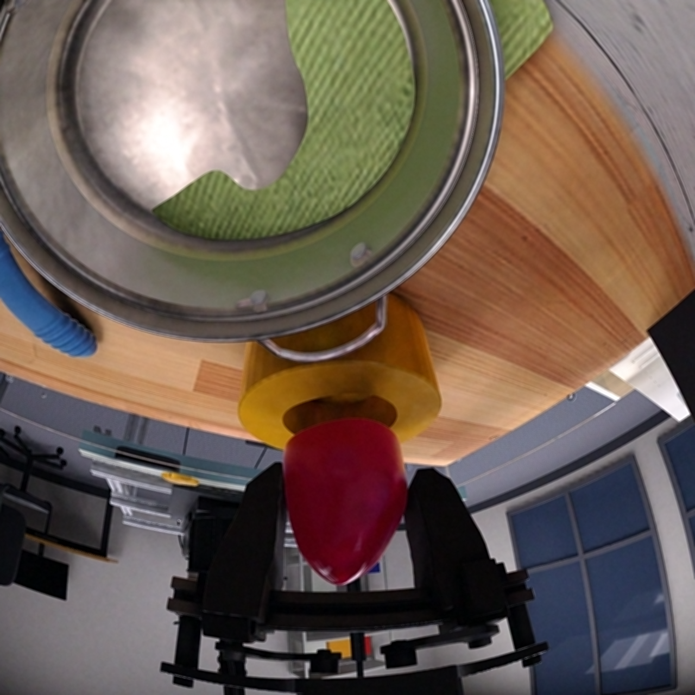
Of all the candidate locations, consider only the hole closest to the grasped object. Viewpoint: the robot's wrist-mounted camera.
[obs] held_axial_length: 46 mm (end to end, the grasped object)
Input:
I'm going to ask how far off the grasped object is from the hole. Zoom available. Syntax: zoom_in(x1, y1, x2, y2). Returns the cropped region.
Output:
zoom_in(200, 330, 470, 600)
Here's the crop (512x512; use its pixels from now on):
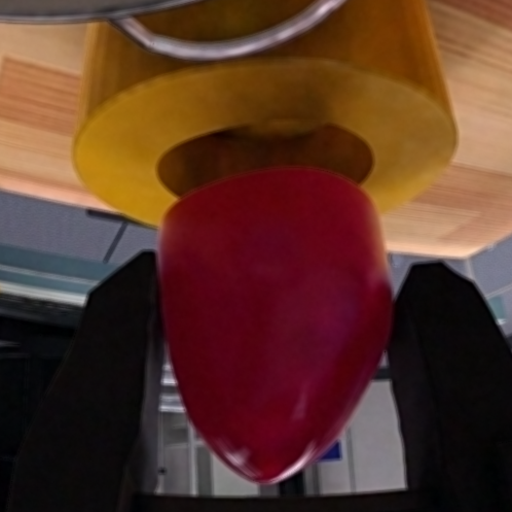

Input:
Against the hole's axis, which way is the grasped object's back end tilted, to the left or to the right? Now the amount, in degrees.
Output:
0 degrees

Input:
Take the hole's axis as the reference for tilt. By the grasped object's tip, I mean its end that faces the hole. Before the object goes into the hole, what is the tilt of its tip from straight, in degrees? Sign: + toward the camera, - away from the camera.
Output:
-17°
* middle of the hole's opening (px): (266, 173)
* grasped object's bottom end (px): (271, 238)
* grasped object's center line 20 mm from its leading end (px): (276, 330)
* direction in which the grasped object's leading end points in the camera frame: [-0.05, -0.57, 0.82]

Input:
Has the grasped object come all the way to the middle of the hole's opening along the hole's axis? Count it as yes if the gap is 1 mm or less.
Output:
no
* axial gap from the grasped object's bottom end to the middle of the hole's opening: 14 mm
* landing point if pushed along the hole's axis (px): (267, 174)
